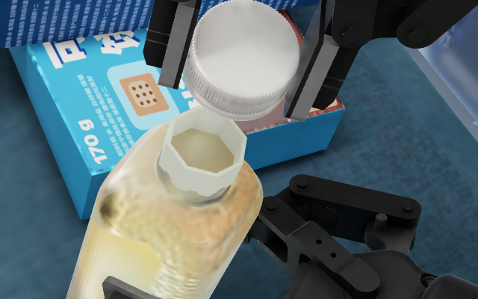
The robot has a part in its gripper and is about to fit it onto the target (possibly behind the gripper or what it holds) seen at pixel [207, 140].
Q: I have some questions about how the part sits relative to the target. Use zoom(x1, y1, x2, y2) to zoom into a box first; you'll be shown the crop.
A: zoom(140, 0, 380, 240)
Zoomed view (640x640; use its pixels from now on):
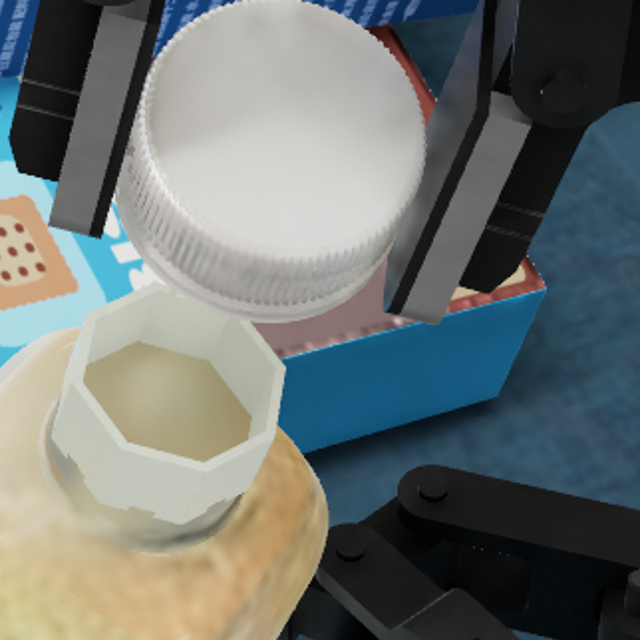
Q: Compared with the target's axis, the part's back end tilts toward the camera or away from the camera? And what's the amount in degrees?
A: Toward, 14 degrees
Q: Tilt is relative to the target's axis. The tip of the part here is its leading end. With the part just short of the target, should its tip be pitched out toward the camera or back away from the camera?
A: Out toward the camera
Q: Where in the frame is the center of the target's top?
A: [179, 374]
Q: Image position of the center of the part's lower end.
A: [258, 186]
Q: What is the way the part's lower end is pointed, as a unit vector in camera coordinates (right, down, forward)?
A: [-0.19, 0.34, 0.92]
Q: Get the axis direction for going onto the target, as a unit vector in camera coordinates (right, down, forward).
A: [-0.26, 0.53, 0.81]
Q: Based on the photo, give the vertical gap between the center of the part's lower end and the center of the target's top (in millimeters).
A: 43.2 mm
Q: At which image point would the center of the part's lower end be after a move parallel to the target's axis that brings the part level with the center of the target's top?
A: [178, 373]
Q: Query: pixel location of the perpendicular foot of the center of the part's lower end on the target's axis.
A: [259, 188]
